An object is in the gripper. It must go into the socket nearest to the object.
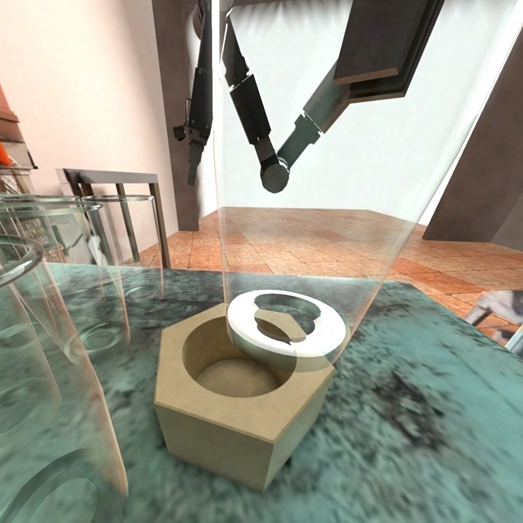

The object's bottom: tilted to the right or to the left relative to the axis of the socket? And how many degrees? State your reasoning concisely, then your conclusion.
Bottom at (281, 330)
50 mm back along its center line: (308, 194)
If it were straight, that would be at (304, 194)
The difference has a component of 5.3 px to the right
At about 3.54 px/mm, that's 5.3 / 3.54 = 1.5 mm
Its top leans asin(1.5 / 50) = 2° that way, so its bottom points to the left
=> 2 degrees left

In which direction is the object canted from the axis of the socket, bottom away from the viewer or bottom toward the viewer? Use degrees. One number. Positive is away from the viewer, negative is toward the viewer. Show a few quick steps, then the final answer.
If it were straight, the object would be seen about 53° from end-on
It's seen about 56° from end-on
Its top leans 56 - 53 = 3° away from the viewer, so its bottom points toward the viewer
=> -3

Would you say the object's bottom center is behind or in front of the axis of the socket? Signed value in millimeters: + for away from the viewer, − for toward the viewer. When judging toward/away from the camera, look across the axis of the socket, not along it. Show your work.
Bottom at (281, 330), socket at (238, 346)
Gap along the axis ≈ 21.9 mm
Pushed straight in, it lands at (275, 367)
Its miss has a component of 15.7 px toward the viewer
Scale that way ≈ 1.46 px/mm
Offset = 15.7 / 1.46 = 10.8 mm
=> -10.8
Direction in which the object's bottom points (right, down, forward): [-0.04, 0.88, 0.47]
